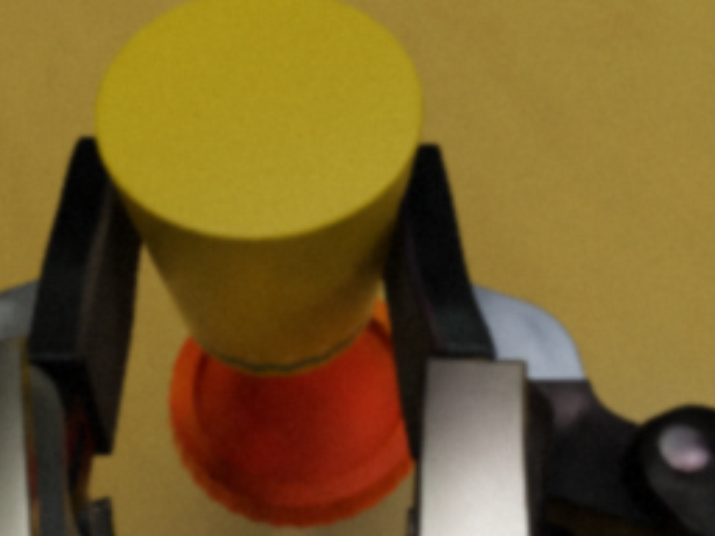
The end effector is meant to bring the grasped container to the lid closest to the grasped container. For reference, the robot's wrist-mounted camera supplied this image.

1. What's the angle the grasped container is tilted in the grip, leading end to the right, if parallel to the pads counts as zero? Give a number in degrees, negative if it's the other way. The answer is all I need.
3

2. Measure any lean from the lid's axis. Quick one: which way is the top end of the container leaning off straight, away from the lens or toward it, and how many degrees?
Toward the lens, 7°

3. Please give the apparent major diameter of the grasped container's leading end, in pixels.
201 px

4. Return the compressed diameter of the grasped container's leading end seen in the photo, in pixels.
175 px

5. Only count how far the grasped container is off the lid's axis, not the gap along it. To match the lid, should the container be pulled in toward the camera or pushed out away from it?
Pulled in

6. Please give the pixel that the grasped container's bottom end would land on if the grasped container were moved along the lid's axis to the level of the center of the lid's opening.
[283, 348]

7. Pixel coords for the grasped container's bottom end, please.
[277, 284]

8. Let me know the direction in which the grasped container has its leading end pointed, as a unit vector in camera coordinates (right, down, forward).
[0.00, 0.57, 0.82]

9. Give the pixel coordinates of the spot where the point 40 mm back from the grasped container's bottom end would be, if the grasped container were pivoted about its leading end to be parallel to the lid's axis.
[262, 114]

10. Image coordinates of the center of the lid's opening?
[299, 379]

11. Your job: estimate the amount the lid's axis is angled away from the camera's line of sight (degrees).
30°

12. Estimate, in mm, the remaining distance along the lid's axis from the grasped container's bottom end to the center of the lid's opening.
20 mm

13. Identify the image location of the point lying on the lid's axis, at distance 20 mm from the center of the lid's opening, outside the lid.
[295, 318]

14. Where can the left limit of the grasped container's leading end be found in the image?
[177, 293]
